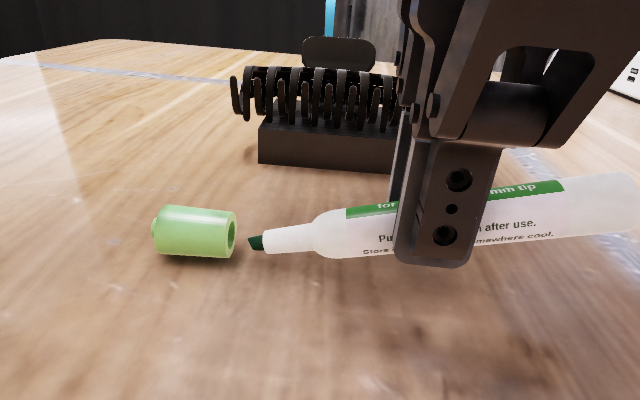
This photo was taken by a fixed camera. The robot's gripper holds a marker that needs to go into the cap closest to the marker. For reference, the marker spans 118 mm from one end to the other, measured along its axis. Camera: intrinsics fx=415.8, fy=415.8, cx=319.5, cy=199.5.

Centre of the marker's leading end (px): (247, 242)
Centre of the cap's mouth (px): (231, 234)
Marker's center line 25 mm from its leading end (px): (319, 233)
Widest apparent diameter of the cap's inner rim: 28 px
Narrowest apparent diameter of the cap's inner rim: 7 px
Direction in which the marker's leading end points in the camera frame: [-0.98, 0.13, 0.14]
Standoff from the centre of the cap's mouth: 5.6 mm
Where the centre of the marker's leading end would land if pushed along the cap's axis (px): (230, 240)
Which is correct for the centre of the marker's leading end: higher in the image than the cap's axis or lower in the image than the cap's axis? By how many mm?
1.9 mm lower
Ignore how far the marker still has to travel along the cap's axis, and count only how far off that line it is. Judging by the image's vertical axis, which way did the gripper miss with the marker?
Down
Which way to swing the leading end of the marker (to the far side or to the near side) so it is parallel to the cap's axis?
Near side
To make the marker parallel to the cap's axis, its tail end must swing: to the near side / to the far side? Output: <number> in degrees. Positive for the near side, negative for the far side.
-8
